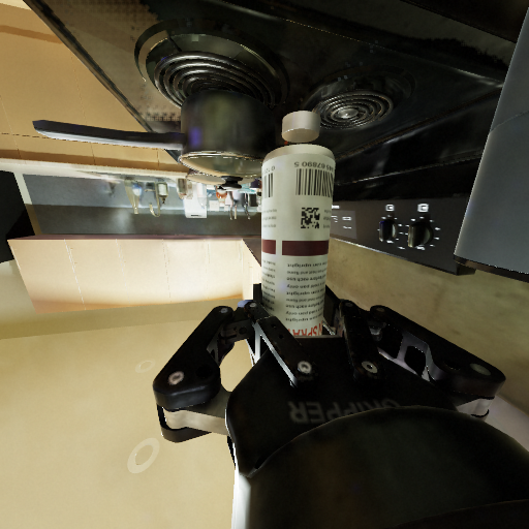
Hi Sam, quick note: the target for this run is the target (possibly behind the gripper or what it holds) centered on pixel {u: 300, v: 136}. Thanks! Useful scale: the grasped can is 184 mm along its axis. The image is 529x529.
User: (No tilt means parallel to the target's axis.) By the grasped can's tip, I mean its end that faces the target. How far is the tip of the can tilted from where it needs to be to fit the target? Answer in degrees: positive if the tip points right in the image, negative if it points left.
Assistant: -2.4°
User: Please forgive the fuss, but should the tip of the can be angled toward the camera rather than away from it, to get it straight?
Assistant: Yes
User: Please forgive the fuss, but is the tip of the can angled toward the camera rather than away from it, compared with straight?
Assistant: No
